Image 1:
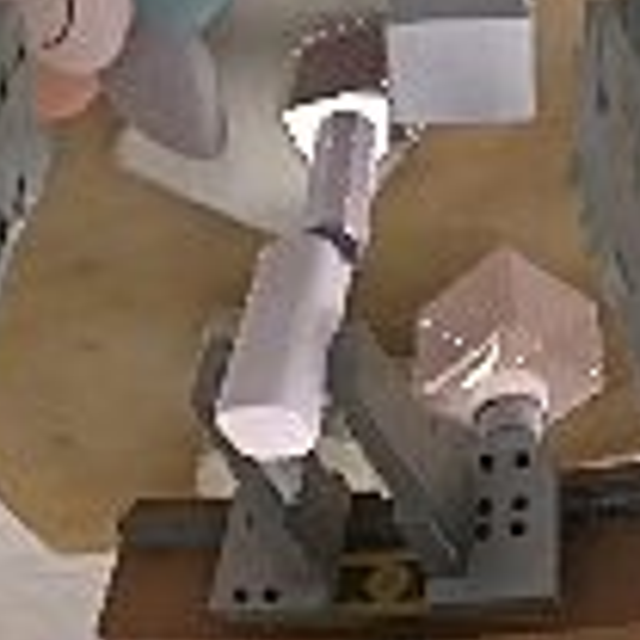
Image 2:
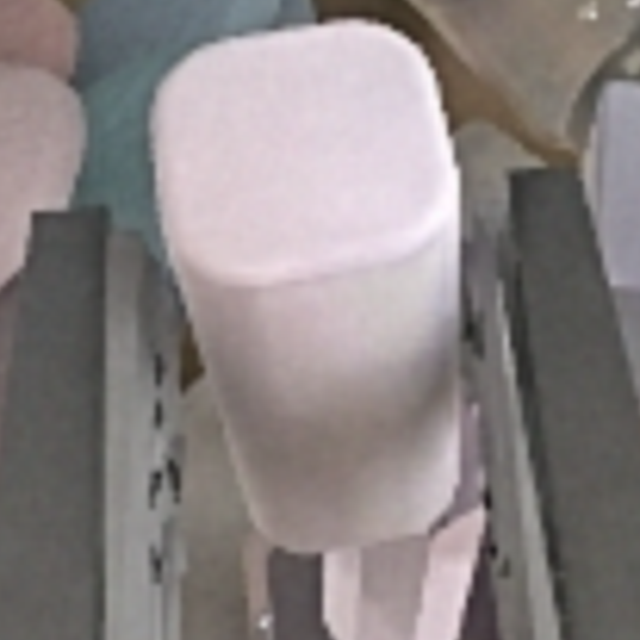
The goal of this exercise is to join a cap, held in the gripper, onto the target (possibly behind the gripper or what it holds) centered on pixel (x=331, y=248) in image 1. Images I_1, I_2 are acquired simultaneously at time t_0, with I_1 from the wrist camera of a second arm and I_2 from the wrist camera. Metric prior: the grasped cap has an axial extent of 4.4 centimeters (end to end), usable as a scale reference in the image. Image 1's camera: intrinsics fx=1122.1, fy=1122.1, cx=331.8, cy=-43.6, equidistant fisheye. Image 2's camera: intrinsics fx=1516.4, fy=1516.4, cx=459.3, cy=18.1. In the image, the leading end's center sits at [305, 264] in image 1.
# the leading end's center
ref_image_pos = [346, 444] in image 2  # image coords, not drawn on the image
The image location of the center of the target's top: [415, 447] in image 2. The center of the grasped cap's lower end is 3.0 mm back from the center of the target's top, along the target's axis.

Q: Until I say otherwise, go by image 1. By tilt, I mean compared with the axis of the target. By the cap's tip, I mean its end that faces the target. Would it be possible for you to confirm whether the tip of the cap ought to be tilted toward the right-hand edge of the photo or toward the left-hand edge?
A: It ought to be tilted toward the left-hand edge.

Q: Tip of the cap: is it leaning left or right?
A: Right.
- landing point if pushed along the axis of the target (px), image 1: [307, 254]

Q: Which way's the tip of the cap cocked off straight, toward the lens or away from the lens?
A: Toward

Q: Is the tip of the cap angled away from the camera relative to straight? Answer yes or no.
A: no
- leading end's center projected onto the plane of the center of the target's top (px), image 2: [346, 459]
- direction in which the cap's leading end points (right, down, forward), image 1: [0.15, -0.49, 0.86]
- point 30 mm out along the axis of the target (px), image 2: [437, 259]

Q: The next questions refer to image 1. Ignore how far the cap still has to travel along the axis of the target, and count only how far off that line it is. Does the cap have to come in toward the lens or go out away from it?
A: in

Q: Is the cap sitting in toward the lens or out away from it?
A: out
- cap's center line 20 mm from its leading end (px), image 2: [329, 328]

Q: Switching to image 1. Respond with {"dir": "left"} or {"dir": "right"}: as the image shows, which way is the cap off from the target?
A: {"dir": "left"}

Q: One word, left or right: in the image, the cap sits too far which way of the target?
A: left
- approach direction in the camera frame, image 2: [-0.07, 0.62, 0.78]
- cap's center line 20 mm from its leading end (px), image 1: [288, 337]
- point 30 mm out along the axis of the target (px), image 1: [317, 356]

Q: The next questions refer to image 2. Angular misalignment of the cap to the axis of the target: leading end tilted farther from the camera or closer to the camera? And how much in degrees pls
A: 1° farther
